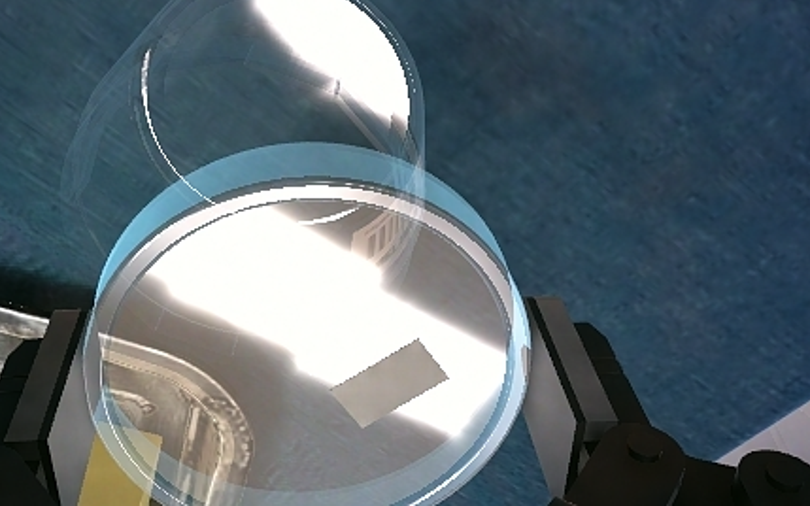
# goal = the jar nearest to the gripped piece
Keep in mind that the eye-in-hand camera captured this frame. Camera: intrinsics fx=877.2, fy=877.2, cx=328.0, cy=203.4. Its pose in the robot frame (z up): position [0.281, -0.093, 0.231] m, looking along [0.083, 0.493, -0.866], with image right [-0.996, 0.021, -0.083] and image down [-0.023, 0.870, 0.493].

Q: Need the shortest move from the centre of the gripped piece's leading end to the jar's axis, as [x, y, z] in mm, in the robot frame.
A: [17.7, -10.2, 0.0]

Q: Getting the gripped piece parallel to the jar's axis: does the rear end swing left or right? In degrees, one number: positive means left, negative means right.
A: 8.0

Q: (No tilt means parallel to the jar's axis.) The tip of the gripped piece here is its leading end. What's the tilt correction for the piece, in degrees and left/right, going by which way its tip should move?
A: 8.0° right

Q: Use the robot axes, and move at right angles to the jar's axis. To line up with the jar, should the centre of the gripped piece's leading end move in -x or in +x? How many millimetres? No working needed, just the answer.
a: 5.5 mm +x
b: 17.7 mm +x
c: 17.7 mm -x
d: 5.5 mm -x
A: b

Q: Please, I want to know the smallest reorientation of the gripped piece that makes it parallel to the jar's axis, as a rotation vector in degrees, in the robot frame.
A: [-3, 9, 0]

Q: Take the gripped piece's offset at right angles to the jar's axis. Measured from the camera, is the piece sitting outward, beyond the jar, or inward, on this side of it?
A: Outward

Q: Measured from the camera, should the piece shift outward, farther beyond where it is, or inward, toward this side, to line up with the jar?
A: Inward

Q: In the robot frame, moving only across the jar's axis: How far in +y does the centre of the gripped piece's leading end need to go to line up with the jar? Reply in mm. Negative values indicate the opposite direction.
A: -10.2

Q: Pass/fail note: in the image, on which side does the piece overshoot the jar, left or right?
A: Right

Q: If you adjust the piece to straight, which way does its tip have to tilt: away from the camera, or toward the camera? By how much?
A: Toward the camera, 4.9 degrees

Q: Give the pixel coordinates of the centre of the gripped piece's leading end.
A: (306, 335)

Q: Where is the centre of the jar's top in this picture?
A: (238, 223)

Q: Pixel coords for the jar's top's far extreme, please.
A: (210, 353)

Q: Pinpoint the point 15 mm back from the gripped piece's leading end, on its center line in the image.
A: (310, 383)

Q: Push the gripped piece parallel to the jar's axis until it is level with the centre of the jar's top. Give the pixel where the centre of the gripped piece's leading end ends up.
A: (318, 264)
